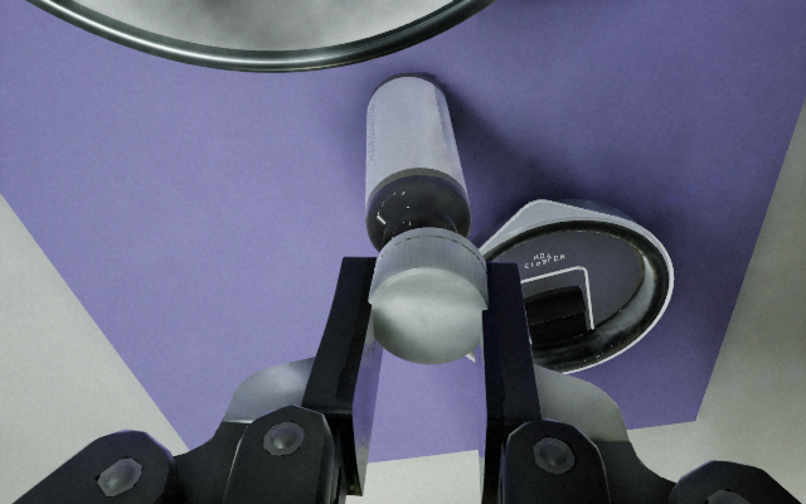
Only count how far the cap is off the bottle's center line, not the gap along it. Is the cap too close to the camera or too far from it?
Too close

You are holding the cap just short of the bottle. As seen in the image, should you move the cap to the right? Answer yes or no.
No

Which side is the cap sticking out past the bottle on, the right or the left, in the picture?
right

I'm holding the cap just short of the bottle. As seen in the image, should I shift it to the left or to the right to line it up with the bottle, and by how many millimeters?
To the left, 1 mm

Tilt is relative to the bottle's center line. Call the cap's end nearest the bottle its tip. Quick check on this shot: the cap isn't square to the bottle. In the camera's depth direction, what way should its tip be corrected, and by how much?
Toward the camera, 10°

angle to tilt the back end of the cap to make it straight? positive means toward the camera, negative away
-10°

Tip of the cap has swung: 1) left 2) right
2
